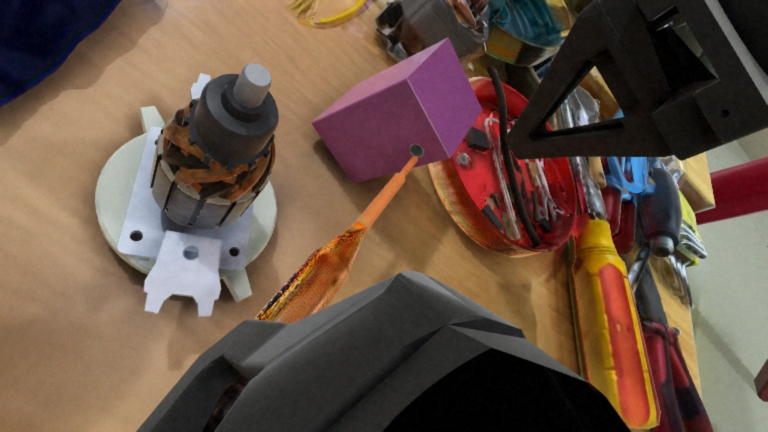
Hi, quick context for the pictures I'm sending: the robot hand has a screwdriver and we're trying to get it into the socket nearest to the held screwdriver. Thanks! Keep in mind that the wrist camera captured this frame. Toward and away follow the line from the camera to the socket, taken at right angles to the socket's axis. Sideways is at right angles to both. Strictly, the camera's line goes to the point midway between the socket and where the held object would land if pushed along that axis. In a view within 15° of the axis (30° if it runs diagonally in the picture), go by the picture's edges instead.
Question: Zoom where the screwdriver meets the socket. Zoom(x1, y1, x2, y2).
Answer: zoom(360, 110, 460, 210)
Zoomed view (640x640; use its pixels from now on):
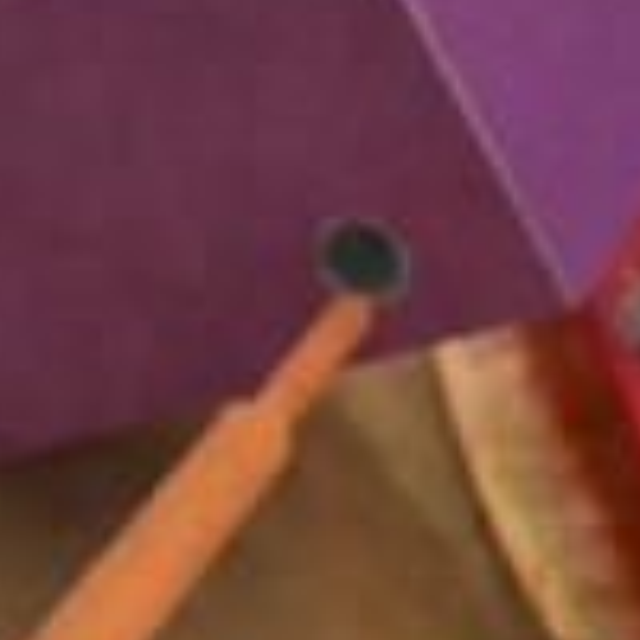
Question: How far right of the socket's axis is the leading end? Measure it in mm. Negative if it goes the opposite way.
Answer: 1.5
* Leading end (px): (364, 298)
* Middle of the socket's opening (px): (362, 259)
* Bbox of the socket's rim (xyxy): [320, 219, 405, 298]
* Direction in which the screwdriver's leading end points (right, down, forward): [0.46, -0.61, 0.64]
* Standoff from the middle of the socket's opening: 2.3 mm
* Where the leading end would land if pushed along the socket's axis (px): (380, 277)
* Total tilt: 3 deg
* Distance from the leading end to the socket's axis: 1.5 mm
